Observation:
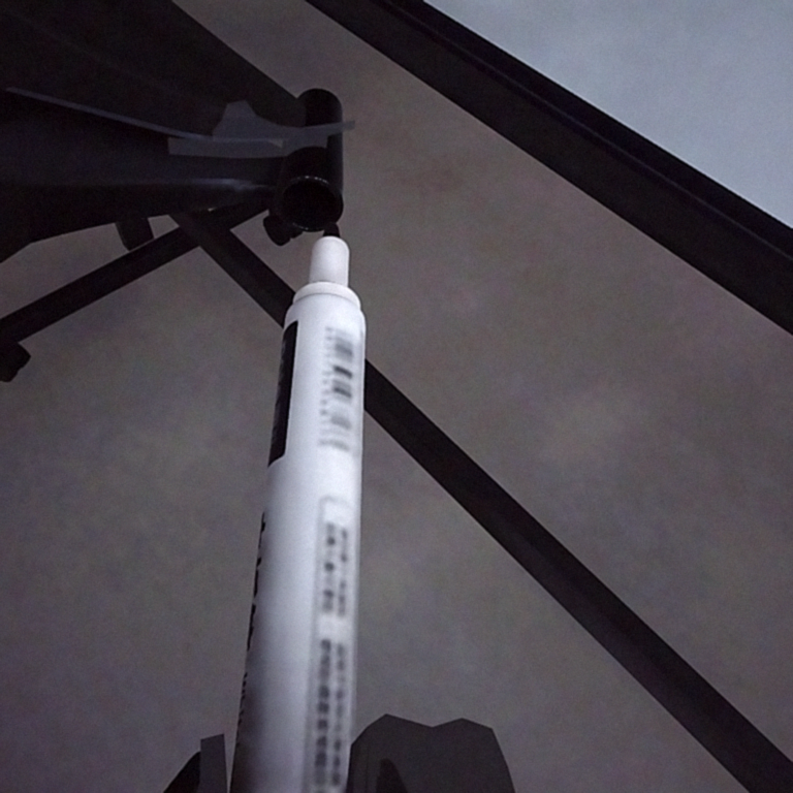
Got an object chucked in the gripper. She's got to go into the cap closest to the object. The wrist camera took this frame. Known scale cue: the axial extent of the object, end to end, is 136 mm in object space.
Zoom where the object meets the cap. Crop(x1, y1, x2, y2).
crop(250, 170, 420, 340)
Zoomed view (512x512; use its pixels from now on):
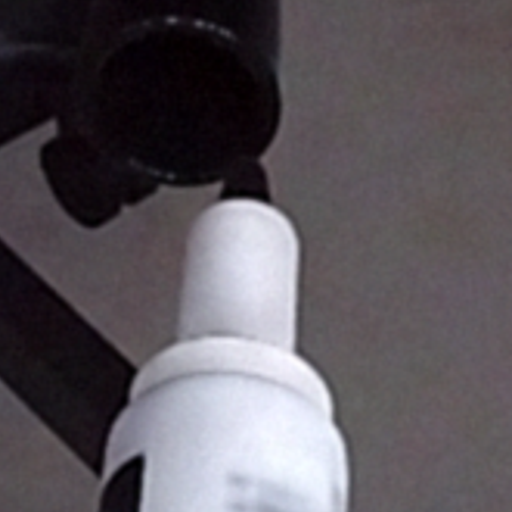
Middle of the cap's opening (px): [177, 106]
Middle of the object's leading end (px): [247, 161]
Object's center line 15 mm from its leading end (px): [236, 318]
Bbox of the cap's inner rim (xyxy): [92, 34, 261, 174]
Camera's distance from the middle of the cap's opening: 16.3 cm
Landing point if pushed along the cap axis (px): [249, 134]
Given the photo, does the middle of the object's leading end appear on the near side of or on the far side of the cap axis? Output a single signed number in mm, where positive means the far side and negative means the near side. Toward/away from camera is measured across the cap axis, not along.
1.7
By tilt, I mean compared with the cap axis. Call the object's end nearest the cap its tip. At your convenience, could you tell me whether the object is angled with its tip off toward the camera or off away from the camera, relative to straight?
Toward
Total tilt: 3°
